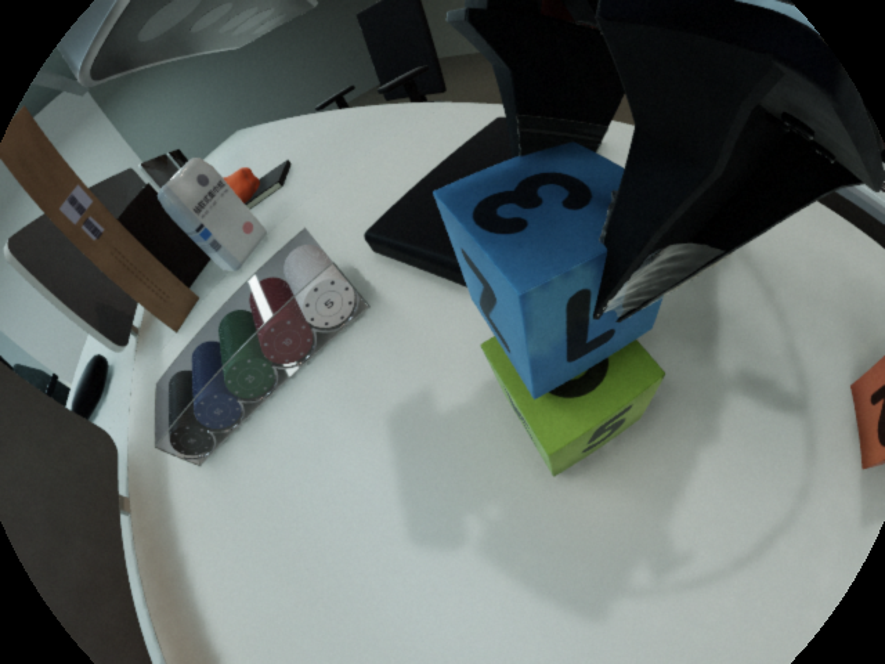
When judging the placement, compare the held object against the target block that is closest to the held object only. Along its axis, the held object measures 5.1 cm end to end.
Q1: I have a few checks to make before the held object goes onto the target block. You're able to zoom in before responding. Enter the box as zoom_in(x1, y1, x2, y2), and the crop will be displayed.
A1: zoom_in(320, 150, 780, 610)
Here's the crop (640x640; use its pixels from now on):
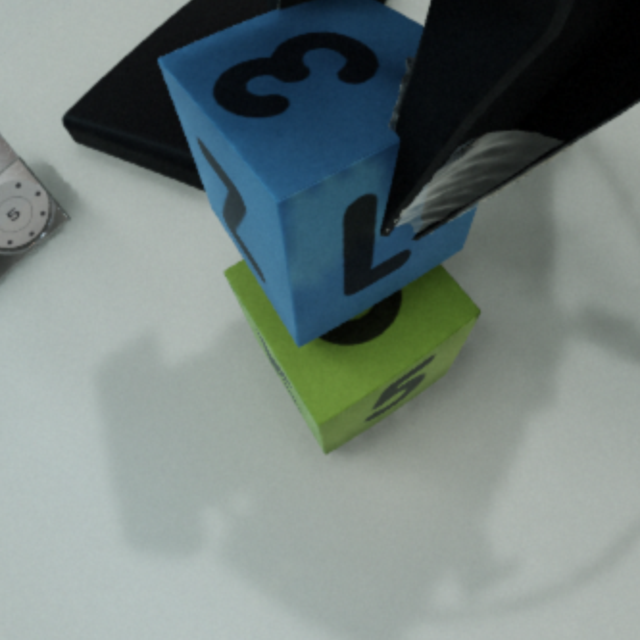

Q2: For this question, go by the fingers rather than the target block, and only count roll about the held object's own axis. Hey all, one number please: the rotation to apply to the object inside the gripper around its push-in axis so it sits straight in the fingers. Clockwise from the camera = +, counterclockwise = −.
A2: 8.6°

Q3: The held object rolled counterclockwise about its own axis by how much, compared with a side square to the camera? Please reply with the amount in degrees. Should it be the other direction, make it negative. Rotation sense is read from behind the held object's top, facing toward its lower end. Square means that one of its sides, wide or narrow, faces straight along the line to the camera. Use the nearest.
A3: 33.0
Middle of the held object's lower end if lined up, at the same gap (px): (348, 278)

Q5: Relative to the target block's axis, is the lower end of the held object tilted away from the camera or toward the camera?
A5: Toward

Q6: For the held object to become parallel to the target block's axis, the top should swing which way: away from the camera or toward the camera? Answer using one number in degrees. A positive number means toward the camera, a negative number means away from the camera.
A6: 1.6
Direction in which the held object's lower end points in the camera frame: [0.29, 0.56, 0.78]
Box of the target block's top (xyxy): [221, 183, 483, 427]

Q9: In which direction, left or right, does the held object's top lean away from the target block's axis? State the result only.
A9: Right

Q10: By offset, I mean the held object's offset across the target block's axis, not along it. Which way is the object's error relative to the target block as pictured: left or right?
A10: Left
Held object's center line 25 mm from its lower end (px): (331, 157)
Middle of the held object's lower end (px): (333, 226)
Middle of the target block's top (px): (348, 290)
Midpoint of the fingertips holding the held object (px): (342, 171)
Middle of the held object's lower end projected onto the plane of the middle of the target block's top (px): (334, 240)
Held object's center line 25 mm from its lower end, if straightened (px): (325, 160)
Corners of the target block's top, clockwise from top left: (221, 270), (365, 183), (483, 311), (317, 427)

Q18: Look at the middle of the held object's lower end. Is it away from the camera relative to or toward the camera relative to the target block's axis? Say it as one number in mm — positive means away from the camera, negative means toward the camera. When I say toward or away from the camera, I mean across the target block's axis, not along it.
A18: 15.5

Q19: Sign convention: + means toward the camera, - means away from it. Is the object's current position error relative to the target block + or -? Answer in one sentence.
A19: The error is -.

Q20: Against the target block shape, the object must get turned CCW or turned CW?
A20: CCW
